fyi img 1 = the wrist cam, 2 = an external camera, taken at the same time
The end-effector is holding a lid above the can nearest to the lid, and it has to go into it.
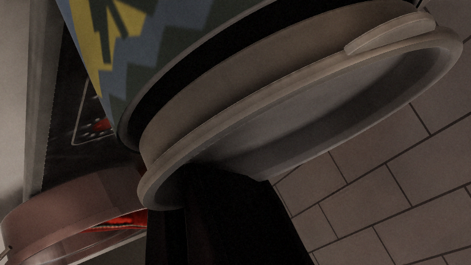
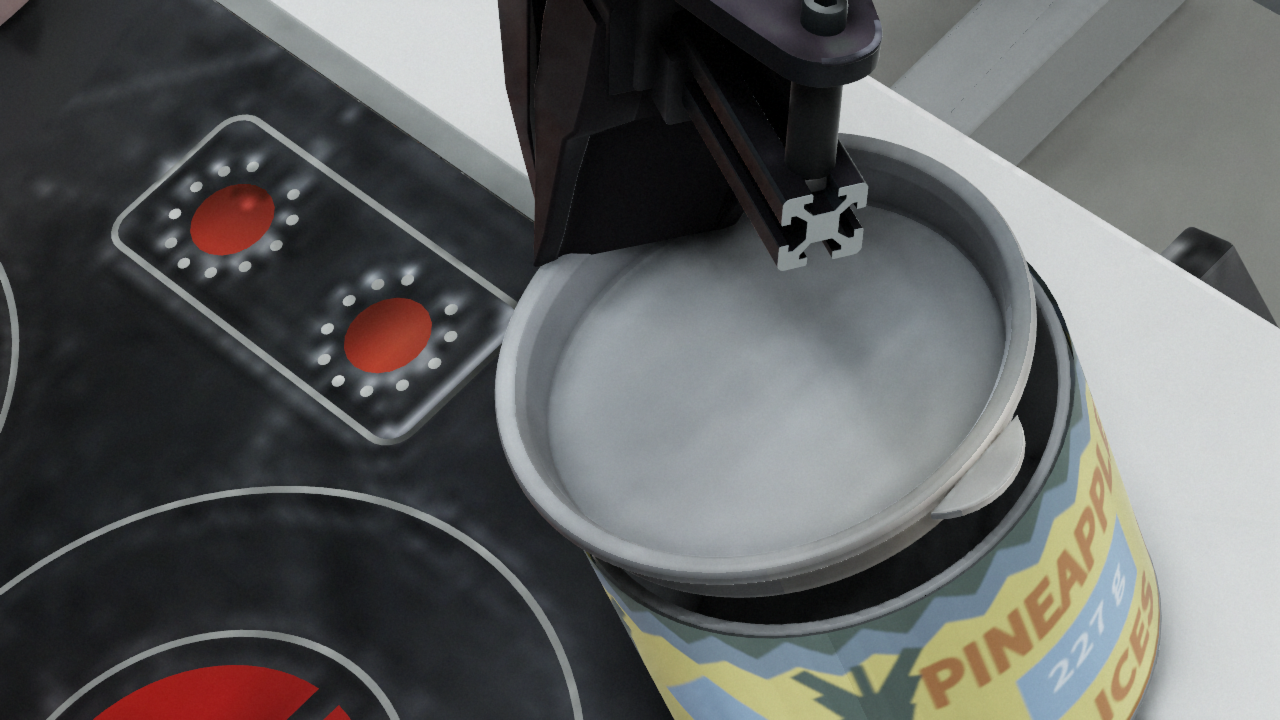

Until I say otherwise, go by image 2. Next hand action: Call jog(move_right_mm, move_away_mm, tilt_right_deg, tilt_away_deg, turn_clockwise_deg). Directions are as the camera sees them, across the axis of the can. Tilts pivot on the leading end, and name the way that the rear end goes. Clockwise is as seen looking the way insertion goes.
jog(2.7, -2.3, -2, -1, 0)
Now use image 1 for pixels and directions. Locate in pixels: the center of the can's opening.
[274, 75]
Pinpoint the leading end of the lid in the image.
[279, 93]
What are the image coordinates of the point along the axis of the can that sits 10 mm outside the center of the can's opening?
[298, 120]
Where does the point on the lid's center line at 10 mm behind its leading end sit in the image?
[302, 138]
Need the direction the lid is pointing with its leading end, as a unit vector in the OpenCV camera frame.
[-0.42, -0.88, 0.25]
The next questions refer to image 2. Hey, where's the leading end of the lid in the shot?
[779, 394]
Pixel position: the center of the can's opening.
[812, 411]
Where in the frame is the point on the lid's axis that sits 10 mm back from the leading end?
[759, 343]
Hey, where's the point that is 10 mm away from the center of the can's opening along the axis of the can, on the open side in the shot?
[790, 362]
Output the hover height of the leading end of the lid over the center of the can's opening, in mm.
2.6 mm
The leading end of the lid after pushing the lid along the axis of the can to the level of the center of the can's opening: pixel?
[785, 407]
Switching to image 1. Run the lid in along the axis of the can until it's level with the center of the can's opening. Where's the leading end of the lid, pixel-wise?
[272, 81]
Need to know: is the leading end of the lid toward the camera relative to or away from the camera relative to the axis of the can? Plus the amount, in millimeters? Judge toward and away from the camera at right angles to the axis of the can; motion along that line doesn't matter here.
away, 3.4 mm
